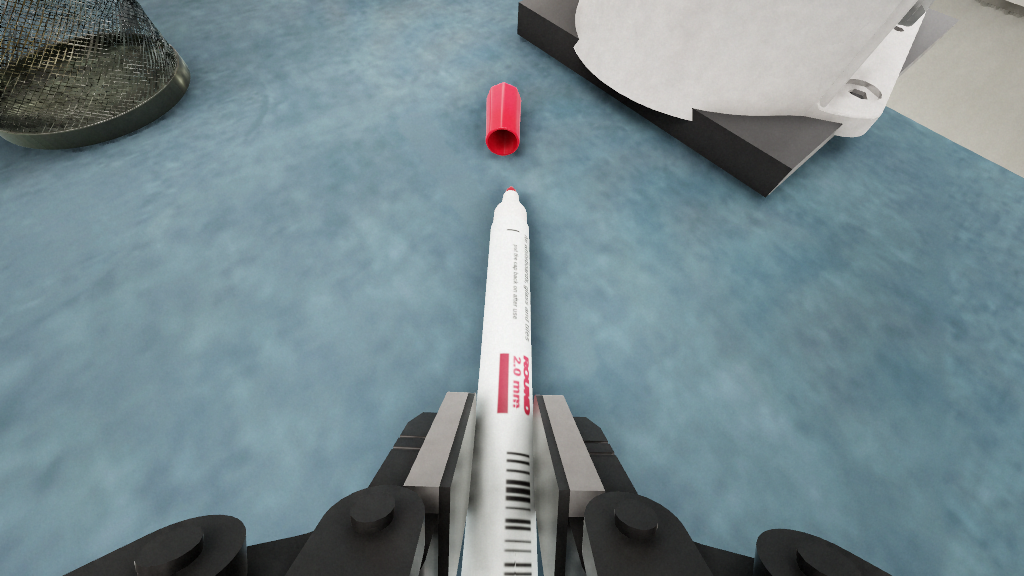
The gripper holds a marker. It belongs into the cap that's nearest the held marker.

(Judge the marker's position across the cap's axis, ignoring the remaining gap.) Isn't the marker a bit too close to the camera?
No
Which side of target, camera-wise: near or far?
Far.
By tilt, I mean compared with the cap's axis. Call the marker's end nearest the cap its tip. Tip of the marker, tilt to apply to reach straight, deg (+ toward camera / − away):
9°
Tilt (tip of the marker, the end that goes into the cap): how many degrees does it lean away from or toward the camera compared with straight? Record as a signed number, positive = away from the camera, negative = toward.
9°
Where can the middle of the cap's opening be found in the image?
(502, 142)
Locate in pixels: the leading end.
(511, 187)
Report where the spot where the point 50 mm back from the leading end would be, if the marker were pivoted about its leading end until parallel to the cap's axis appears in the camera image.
(509, 291)
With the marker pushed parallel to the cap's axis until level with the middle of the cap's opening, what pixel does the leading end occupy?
(511, 148)
